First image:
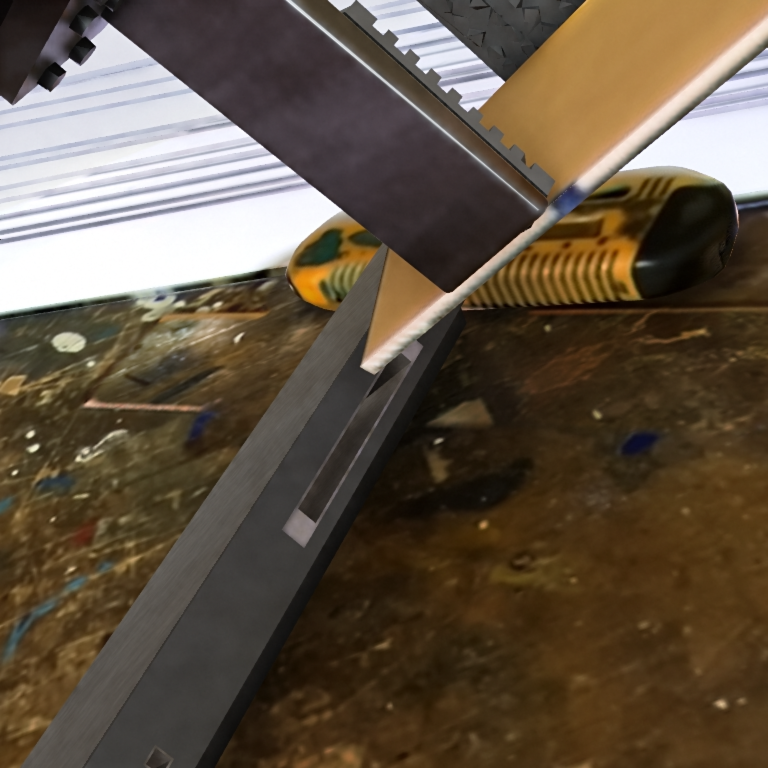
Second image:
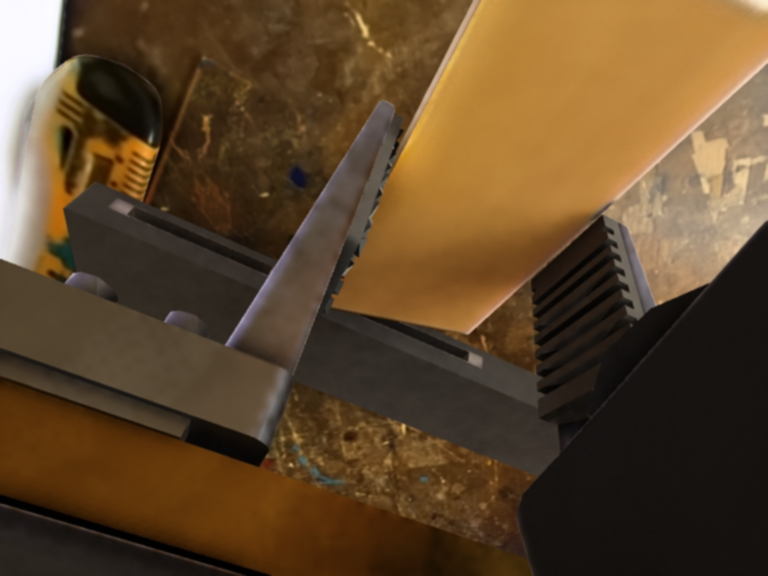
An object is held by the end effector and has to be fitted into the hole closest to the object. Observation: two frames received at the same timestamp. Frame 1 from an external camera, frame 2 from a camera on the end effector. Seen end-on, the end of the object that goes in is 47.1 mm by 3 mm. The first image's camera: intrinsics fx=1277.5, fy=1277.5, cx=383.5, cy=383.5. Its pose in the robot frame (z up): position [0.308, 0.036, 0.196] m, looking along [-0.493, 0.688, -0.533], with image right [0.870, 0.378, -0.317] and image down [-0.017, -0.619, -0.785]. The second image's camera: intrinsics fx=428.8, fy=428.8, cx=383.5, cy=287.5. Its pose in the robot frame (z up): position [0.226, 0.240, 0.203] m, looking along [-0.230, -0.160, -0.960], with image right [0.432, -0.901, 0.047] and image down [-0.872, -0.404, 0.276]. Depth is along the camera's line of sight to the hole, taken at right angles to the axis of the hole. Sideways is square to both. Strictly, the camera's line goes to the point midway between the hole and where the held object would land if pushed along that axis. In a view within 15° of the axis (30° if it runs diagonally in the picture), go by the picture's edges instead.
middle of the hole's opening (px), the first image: [358, 430]
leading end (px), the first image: [388, 275]
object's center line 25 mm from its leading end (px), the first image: [467, 202]
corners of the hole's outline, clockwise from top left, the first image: [396, 348], [411, 361], [315, 523], [298, 508]
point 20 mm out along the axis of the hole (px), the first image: [417, 384]
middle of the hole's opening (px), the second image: [411, 332]
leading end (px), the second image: [398, 318]
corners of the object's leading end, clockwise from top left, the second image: [321, 298], [465, 327], [467, 335], [321, 307]
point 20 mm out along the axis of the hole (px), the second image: [437, 301]
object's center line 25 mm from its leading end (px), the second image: [439, 266]
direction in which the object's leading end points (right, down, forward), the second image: [-0.39, 0.57, 0.72]
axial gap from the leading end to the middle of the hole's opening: 24 mm
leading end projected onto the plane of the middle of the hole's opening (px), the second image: [369, 355]
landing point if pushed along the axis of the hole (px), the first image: [322, 336]

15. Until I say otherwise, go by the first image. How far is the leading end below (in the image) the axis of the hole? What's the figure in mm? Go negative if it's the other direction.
-19

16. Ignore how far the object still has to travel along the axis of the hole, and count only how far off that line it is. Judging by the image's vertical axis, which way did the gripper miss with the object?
Up

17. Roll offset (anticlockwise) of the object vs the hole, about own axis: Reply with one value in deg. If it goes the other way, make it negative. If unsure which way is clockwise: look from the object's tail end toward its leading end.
15

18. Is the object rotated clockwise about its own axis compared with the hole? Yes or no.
no

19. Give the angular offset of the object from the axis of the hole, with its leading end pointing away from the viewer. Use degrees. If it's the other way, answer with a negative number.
1
